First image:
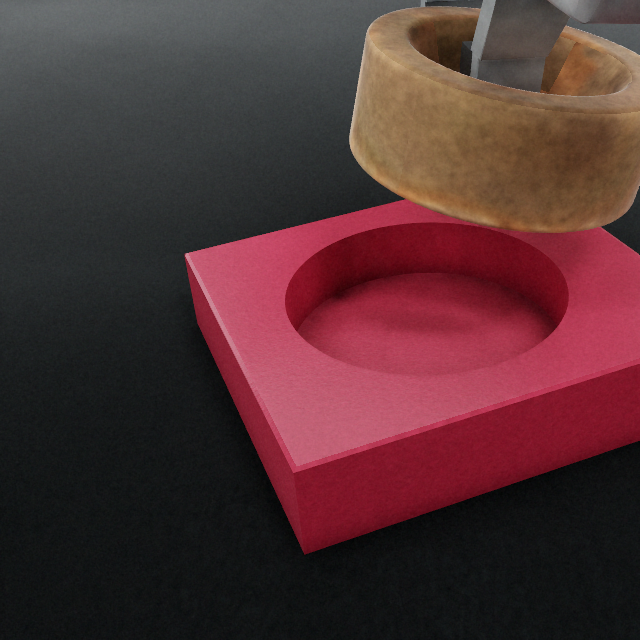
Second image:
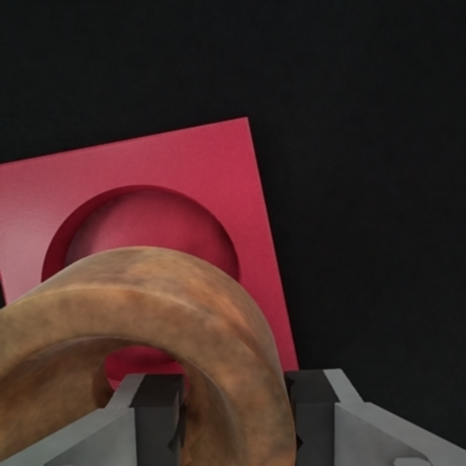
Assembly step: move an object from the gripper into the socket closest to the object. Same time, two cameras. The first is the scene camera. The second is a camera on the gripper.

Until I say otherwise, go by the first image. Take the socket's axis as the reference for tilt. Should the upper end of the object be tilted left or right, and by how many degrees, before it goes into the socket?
Left, 12 degrees

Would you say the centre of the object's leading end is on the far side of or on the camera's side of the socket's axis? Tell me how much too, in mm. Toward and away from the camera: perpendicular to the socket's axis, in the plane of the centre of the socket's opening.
far side, 14.7 mm

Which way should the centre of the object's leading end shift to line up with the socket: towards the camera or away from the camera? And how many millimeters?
towards, 14.7 mm

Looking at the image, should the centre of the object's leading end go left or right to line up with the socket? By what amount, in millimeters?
left, 17.8 mm

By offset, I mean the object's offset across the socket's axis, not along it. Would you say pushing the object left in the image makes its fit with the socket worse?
No
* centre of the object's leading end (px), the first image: (489, 164)
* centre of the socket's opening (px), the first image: (424, 289)
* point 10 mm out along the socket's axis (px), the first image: (423, 258)
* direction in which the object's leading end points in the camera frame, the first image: [-0.13, 0.82, 0.56]
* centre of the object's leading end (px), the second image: (149, 369)
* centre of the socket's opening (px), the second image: (142, 284)
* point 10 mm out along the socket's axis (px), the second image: (136, 288)
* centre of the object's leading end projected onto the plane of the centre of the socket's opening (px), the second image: (166, 337)
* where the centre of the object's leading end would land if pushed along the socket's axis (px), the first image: (486, 262)

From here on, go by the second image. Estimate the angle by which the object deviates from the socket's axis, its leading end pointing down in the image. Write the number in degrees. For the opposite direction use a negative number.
-12
